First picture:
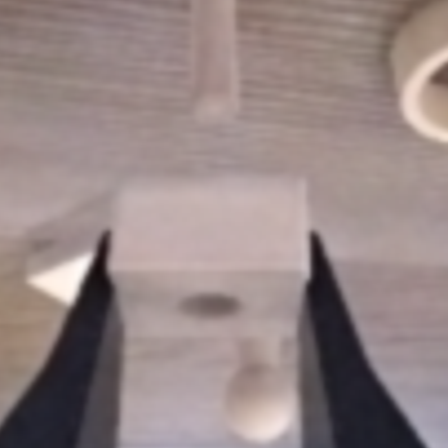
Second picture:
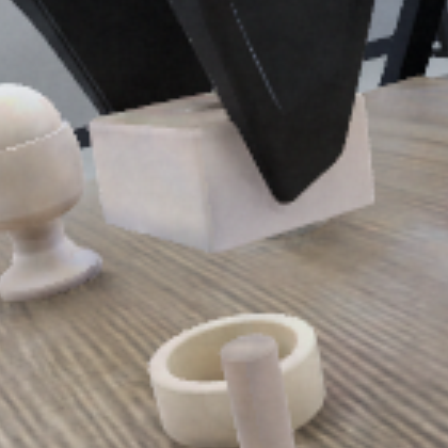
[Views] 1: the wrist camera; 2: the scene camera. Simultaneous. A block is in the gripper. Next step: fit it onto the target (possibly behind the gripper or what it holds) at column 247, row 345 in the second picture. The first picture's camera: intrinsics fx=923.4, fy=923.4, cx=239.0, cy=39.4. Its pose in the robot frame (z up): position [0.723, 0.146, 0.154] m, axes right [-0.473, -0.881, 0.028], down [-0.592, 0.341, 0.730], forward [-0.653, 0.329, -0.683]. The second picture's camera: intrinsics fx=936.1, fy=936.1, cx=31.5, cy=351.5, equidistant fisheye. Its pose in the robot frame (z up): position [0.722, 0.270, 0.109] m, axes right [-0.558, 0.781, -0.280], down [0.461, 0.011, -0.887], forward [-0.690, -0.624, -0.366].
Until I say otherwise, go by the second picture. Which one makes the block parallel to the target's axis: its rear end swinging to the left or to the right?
Left

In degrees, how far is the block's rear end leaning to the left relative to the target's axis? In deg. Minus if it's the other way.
-5

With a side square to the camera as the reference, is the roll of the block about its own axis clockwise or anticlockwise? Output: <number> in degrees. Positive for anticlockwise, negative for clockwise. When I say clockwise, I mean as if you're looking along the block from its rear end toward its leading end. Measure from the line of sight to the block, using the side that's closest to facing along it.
35

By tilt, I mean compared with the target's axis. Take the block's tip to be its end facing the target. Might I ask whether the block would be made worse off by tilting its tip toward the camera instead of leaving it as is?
Yes

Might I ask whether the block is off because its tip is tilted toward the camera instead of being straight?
Yes

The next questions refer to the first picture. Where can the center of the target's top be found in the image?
(214, 111)

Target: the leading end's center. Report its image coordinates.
(211, 215)

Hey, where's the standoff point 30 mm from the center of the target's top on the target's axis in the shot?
(216, 259)

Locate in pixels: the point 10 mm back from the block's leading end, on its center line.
(211, 272)

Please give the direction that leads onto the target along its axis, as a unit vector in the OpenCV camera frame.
[-0.03, -0.73, 0.68]

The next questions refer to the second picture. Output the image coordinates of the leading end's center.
(235, 212)

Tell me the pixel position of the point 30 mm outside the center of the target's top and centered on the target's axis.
(203, 154)

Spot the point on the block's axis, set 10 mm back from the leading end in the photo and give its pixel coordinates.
(225, 144)

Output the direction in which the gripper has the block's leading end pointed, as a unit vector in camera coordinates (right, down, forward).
[0.18, 0.92, 0.35]

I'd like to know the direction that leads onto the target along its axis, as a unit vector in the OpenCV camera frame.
[0.28, 0.89, 0.37]

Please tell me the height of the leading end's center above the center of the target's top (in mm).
20.5

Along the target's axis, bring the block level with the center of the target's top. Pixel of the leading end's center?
(262, 340)

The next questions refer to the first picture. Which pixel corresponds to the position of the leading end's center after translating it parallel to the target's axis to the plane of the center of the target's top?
(210, 119)

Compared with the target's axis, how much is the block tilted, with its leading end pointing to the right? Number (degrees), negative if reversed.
1
